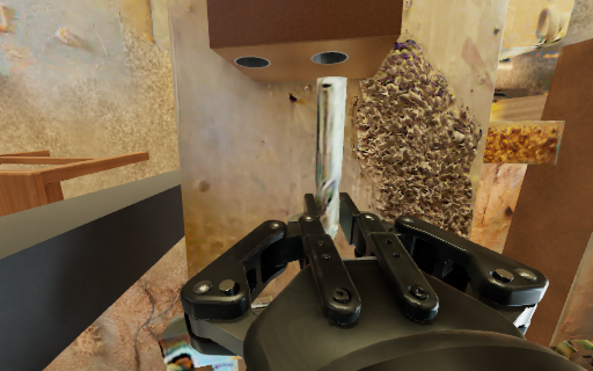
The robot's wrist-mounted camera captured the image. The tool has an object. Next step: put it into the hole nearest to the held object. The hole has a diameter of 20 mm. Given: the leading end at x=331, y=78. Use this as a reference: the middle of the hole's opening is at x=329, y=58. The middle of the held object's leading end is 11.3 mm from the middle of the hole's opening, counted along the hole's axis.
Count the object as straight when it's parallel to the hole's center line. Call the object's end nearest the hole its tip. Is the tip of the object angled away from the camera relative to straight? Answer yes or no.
no
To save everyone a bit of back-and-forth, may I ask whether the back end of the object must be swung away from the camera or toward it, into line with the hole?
Toward
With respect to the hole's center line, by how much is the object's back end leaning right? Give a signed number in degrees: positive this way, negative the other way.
-1
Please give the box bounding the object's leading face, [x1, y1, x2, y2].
[317, 76, 346, 80]
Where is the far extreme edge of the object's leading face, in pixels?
x=331, y=80
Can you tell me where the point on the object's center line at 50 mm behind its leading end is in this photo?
x=328, y=160
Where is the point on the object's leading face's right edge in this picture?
x=346, y=78
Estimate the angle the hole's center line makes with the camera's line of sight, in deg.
73°
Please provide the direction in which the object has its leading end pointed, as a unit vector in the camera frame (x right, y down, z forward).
[0.00, -0.96, -0.30]
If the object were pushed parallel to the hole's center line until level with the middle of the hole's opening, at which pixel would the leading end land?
x=332, y=58
